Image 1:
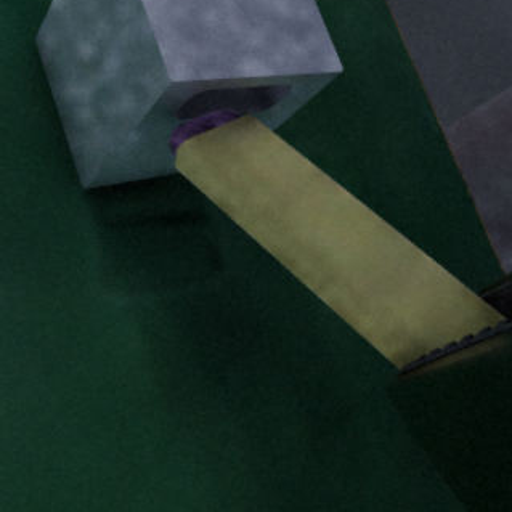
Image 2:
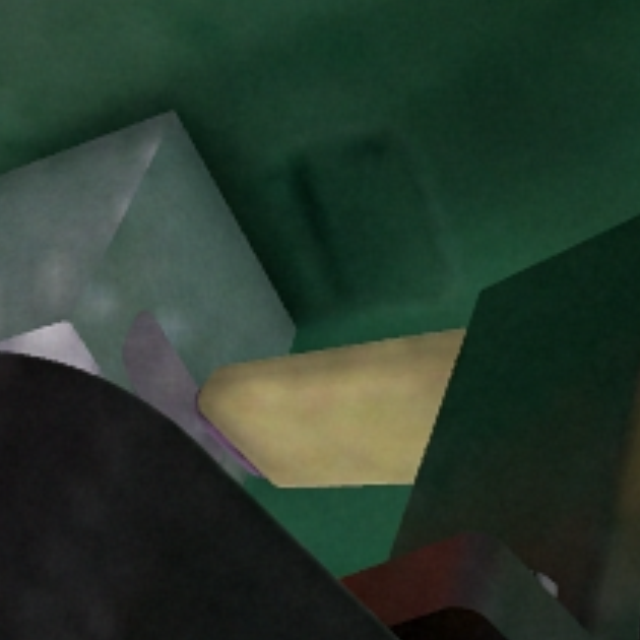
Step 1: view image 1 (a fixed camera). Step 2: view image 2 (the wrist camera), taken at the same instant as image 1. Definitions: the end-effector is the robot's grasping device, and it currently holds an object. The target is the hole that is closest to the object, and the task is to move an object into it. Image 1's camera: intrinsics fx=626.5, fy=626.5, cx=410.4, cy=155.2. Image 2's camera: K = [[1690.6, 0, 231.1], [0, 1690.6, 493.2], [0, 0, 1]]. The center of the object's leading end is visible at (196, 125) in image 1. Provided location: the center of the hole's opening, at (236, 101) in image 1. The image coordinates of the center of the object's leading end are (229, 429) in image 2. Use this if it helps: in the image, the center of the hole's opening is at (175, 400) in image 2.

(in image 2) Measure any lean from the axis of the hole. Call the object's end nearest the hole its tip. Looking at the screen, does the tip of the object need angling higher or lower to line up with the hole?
Lower
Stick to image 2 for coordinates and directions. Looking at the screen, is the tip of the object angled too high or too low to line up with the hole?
Too high
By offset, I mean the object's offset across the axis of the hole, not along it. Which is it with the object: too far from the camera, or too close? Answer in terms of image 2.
Too far from the camera, 7.3 mm.
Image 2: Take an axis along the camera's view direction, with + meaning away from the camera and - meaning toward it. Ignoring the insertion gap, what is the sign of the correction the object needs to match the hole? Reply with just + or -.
-
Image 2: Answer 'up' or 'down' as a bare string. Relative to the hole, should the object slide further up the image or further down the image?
up
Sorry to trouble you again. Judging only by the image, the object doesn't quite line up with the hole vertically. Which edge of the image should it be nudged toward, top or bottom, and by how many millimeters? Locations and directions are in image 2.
Top, 5.8 mm
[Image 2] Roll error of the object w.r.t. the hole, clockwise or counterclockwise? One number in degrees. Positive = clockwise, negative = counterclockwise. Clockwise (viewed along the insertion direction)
-5
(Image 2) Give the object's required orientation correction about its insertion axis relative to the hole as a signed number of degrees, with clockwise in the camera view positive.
5°
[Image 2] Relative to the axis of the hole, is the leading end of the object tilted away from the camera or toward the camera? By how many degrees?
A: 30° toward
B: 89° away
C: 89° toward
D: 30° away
D
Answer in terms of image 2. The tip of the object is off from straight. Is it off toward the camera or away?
away
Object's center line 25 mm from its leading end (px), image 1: (281, 196)
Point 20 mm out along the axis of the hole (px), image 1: (268, 187)
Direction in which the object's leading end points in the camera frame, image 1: [-0.76, -0.57, 0.32]
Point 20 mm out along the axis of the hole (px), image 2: (306, 362)
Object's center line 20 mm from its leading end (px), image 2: (315, 421)
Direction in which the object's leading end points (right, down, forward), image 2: [-0.55, 0.02, 0.83]
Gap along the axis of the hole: 3.0 mm
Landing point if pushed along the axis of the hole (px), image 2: (210, 434)
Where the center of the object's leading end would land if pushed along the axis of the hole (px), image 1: (192, 112)
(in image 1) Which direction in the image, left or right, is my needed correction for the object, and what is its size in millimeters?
Right, 9.1 mm
